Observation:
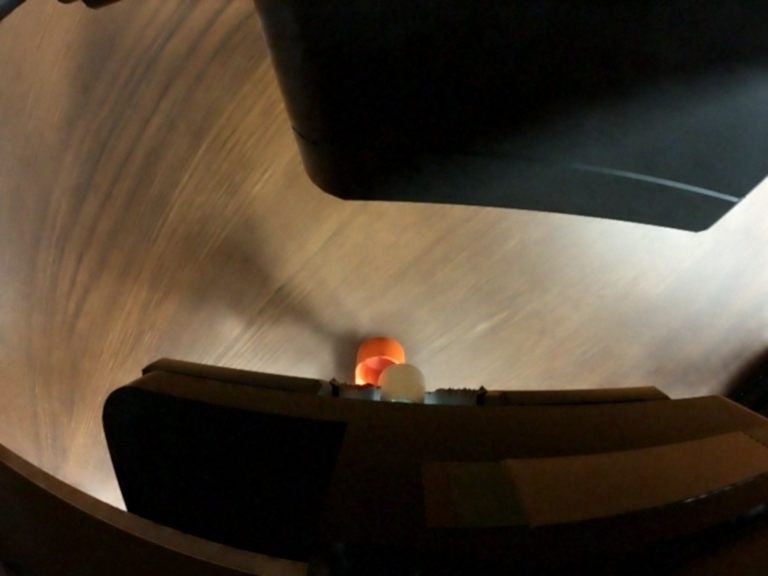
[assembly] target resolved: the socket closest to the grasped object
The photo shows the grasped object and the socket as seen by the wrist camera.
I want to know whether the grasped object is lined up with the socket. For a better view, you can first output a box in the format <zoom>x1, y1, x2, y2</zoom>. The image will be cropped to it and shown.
<zoom>310, 280, 460, 430</zoom>
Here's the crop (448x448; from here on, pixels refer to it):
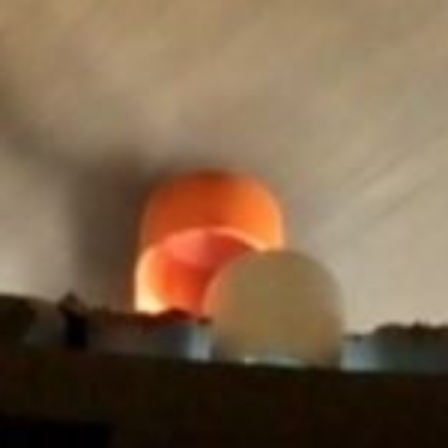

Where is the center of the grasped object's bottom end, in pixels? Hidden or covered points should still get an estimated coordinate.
(274, 307)

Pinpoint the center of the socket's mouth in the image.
(209, 278)

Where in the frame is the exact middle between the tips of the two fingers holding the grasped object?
(272, 397)

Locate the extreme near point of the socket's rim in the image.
(208, 231)

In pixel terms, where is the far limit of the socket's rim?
(209, 322)

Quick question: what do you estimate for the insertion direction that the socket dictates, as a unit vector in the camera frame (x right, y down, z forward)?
[0.02, -0.52, 0.85]

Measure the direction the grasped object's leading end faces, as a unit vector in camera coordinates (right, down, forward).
[0.05, -0.30, 0.95]

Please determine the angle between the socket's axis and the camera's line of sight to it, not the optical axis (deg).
45°

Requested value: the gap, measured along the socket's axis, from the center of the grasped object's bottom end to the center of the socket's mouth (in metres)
0.0129 m

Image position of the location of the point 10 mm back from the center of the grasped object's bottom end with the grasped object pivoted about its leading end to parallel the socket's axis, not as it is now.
(275, 374)

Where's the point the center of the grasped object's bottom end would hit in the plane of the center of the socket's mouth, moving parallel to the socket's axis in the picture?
(272, 230)

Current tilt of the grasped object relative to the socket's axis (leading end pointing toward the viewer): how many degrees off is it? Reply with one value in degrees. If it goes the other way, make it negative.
-14

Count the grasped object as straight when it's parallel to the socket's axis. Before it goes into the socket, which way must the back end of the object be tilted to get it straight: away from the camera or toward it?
The back end must be tilted 14° away from the camera.

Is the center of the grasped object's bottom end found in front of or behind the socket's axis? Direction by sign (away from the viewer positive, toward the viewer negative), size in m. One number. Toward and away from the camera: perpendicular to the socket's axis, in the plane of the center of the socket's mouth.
-0.0084

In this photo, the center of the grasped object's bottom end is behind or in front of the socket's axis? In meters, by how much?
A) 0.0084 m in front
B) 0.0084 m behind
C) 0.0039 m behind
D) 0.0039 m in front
A
